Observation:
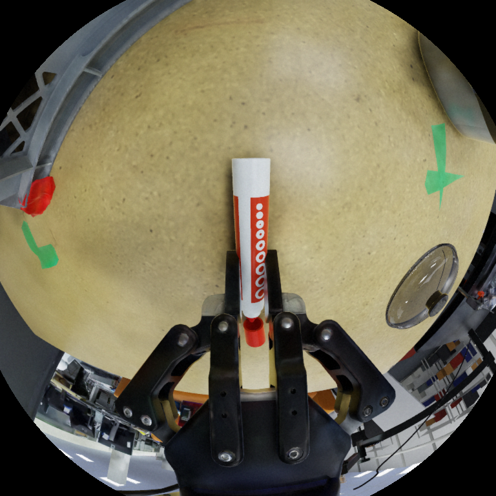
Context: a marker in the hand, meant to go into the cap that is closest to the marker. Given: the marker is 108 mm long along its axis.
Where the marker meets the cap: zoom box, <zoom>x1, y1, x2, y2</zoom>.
<zoom>210, 270, 310, 370</zoom>
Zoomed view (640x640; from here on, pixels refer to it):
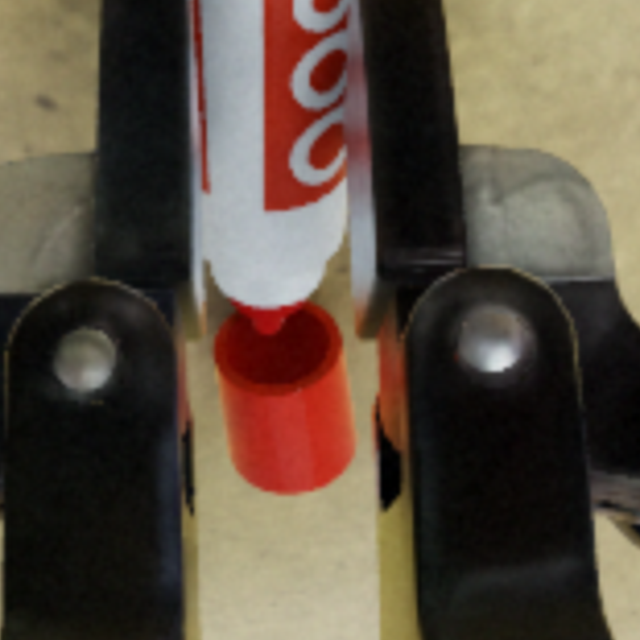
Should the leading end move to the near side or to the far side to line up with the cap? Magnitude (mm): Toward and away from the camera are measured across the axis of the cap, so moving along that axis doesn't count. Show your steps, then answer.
Leading end at (267, 324), cap at (277, 344)
Gap along the axis ≈ 12.8 mm
Pushed straight in, it lands at (278, 387)
Its miss has a component of 43.5 px to the near side
Scale that way ≈ 6.25 px/mm
Offset = 43.5 / 6.25 = 7.0 mm
=> 7.0 mm to the far side
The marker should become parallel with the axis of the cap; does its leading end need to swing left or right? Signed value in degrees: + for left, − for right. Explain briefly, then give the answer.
Leading end at (267, 324)
30 mm back along its center line: (267, 128)
If it were straight, that would be at (237, 135)
The difference has a component of 30.9 px right
At about 10.12 px/mm, that's 30.9 / 10.12 = 3.1 mm
Its back end leans asin(3.1 / 30) = 6° that way, so its leading end points left
=> -6
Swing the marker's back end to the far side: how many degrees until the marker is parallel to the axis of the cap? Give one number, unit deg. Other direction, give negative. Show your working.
If it were straight, the marker would be seen about 39° from end-on
It's seen about 40° from end-on
Its back end leans 40 - 39 = 1° to the far side, so its leading end points to the near side
=> -1
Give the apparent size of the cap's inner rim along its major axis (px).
105
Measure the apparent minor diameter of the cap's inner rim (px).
79
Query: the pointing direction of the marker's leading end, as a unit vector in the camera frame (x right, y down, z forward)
[0.01, 0.89, 0.47]
